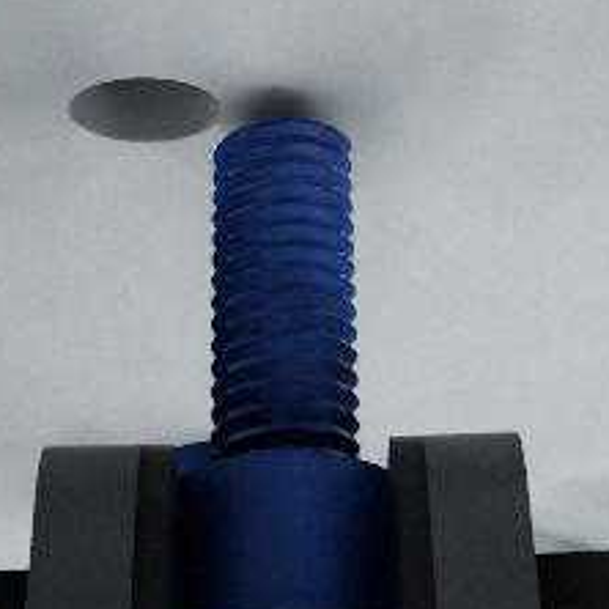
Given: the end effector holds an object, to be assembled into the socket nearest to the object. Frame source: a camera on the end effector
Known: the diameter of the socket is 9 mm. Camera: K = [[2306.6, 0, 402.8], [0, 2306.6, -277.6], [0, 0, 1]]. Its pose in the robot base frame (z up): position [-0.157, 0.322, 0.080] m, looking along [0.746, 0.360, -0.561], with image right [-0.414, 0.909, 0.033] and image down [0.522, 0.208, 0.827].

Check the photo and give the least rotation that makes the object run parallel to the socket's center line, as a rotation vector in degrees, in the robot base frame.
[-1, 2, 0]
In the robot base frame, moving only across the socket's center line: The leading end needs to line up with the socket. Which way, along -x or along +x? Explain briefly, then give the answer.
Move right ≈ -8.2 mm, along [-0.35, 0.94, 0.00]
Move farther from the camera ≈ 0.5 mm, along [0.94, 0.35, 0.00]
x: -8.2 × -0.35 + 0.5 × 0.94 = 3.3 mm
Answer: +x
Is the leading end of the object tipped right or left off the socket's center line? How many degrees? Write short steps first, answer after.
Leading end at (282, 145)
20 mm back along its center line: (280, 479)
If it were straight, that would be at (283, 484)
The difference has a component of 3.1 px left
At about 18.27 px/mm, that's 3.1 / 18.27 = 0.2 mm
Its rear end leans asin(0.2 / 20) = 1° that way, so its leading end points right
Answer: right, 1°
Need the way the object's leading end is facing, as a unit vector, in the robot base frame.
[0.03, 0.02, -1.00]
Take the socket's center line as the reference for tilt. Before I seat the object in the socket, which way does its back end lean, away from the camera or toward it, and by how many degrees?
Toward the camera, by 2 degrees.
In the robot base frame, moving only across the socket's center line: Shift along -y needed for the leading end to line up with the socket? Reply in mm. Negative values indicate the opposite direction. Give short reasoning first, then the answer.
Move right ≈ -8.2 mm, along [-0.35, 0.94, 0.00]
Move farther from the camera ≈ 0.5 mm, along [0.94, 0.35, 0.00]
y: -8.2 × 0.94 + 0.5 × 0.35 = -7.5 mm
Answer: 7.5
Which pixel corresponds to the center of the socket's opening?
(144, 112)
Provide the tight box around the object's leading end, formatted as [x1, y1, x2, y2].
[213, 113, 351, 175]
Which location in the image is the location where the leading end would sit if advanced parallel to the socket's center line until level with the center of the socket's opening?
(282, 109)
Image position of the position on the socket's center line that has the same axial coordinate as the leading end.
(143, 148)
